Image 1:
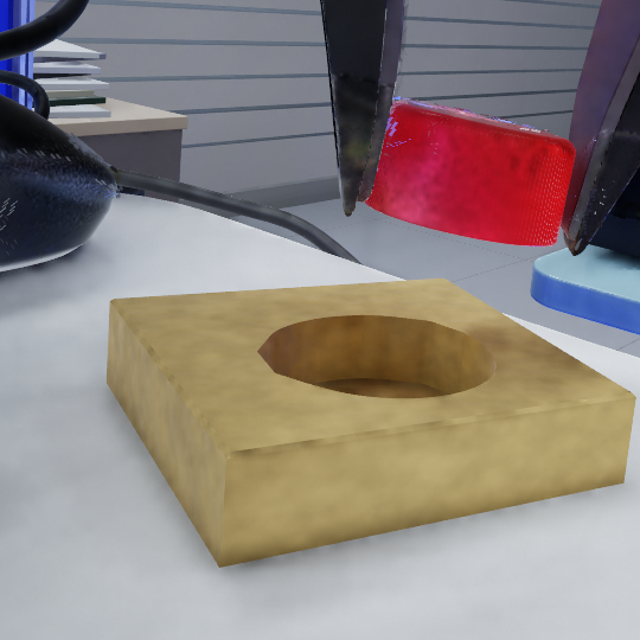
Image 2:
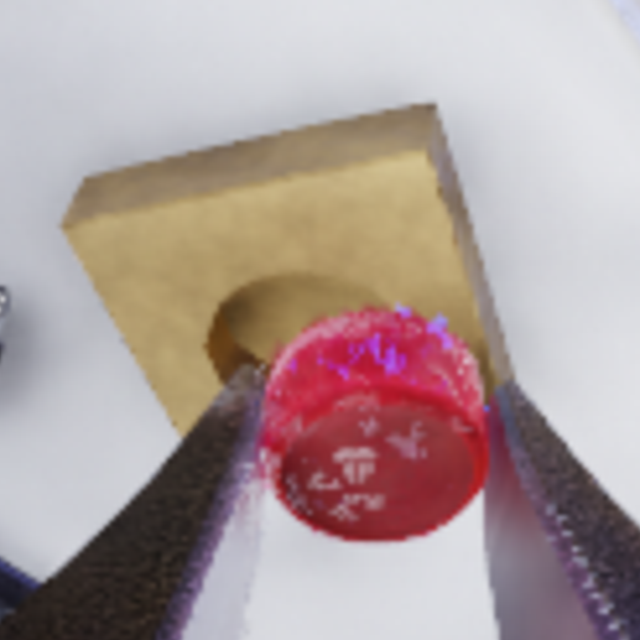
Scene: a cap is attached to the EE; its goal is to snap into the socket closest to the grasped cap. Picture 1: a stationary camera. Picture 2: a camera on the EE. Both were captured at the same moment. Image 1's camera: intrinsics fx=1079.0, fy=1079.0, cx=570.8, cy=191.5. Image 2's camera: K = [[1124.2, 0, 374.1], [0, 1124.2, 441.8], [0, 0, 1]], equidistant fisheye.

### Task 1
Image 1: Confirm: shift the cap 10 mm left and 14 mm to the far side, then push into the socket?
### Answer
Not yet. That move goes the wrong way. Tilt the cap's back end 7° left and 5° to the near side, pivoting on its leading end. Move the cap 10 mm left and 14 mm to the near side. Then slide it straight in.
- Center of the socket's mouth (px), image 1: x=380, y=352
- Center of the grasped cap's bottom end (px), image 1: x=454, y=226
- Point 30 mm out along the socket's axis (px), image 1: x=398, y=159
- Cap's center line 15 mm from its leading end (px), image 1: x=474, y=136
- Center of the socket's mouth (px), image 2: x=310, y=354
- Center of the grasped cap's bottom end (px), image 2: x=370, y=384
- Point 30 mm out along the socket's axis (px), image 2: x=280, y=490
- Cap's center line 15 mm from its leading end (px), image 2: x=372, y=455
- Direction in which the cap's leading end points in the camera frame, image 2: [-0.02, -0.69, 0.72]
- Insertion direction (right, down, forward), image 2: [0.11, -0.73, 0.67]
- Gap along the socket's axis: 17 mm
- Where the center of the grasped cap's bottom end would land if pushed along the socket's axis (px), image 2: x=382, y=307
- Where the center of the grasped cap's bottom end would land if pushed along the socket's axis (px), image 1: x=444, y=328
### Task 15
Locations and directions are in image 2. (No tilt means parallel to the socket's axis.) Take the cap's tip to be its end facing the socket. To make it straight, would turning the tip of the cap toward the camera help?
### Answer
Yes
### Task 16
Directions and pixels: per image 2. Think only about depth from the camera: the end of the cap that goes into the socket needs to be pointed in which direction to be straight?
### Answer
Toward the camera
